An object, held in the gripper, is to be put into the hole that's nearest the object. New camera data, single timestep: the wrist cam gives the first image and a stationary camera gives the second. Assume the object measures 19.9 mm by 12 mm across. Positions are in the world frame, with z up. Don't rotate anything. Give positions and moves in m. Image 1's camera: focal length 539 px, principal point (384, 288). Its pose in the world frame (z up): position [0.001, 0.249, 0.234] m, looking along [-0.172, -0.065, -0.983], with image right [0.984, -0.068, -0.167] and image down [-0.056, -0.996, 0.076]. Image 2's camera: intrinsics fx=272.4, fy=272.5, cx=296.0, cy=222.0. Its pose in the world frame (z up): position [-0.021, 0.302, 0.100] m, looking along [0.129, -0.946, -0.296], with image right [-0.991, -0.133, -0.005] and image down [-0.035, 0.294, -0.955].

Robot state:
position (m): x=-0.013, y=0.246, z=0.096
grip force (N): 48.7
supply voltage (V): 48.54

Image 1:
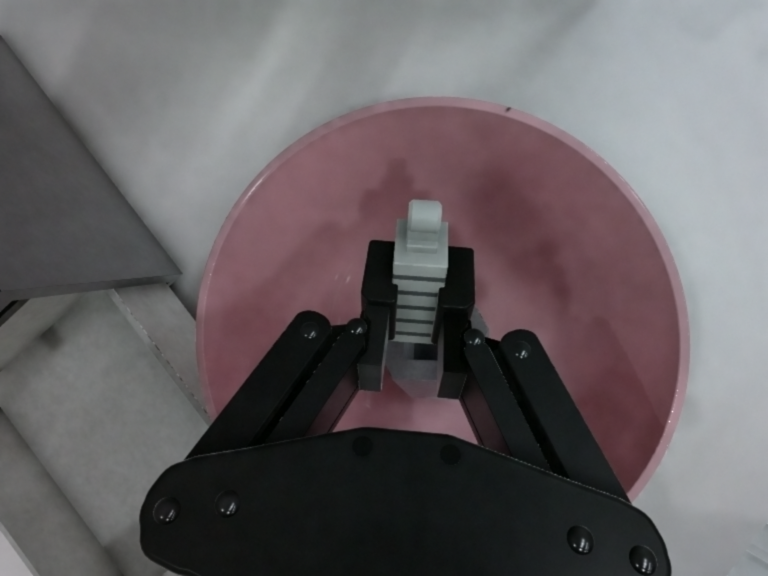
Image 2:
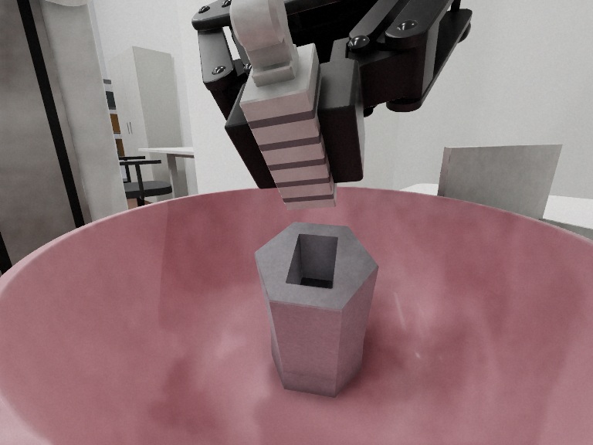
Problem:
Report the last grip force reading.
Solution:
48.7 N
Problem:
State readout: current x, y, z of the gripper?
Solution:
x=-0.013, y=0.246, z=0.096
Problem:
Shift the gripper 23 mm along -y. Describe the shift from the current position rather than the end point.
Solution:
x=0.000, y=-0.023, z=0.000
